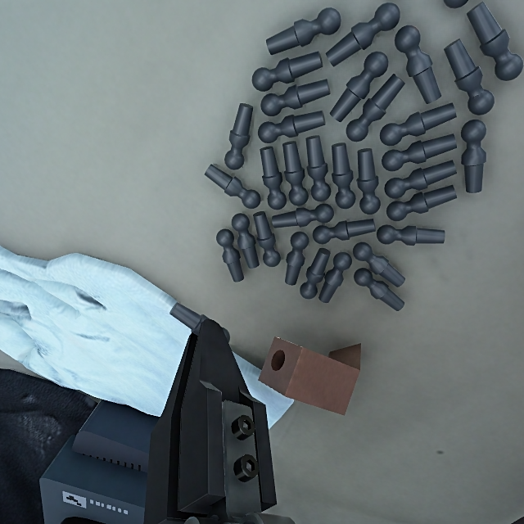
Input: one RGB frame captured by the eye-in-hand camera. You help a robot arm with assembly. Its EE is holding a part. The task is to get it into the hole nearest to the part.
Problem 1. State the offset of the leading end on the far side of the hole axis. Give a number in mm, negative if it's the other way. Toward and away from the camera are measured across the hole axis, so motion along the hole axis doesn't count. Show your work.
Leading end at (228, 342), hole at (277, 360)
Gap along the axis ≈ 24.5 mm
Pushed straight in, it lands at (281, 362)
Its miss has a component of 3.7 px towards the camera
Scale that way ≈ 1.56 px/mm
Offset = 3.7 / 1.56 = 2.4 mm
So: -2.4
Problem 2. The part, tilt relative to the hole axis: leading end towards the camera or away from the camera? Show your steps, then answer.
If it were straight, the part would be seen about 61° from end-on
It's seen about 71° from end-on
Its back end leans 71 - 61 = 10° away from the camera, so its leading end points towards the camera
So: towards
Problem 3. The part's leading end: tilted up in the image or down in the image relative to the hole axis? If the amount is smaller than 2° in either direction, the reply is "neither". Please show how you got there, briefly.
Leading end at (228, 342)
20 mm back along its center line: (180, 312)
If it were straight, that would be at (178, 324)
The difference has a component of 11.7 px up in the image
At about 3.05 px/mm, that's 11.7 / 3.05 = 3.8 mm
Its back end leans asin(3.8 / 20) = 11° that way, so its leading end points down in the image
So: down
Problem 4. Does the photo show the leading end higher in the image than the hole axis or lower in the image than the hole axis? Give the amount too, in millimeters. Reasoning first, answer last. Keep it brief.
Leading end at (228, 342), hole at (277, 360)
Gap along the axis ≈ 24.5 mm
Pushed straight in, it lands at (281, 362)
Its miss has a component of 0.7 px down in the image
Scale that way ≈ 2.67 px/mm
Offset = 0.7 / 2.67 = 0.3 mm
So: 0.3 mm lower
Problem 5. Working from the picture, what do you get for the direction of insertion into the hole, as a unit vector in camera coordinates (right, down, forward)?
[0.78, 0.39, 0.48]
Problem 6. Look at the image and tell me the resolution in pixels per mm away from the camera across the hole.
1.5
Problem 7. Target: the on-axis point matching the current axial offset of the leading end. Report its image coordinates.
(225, 340)
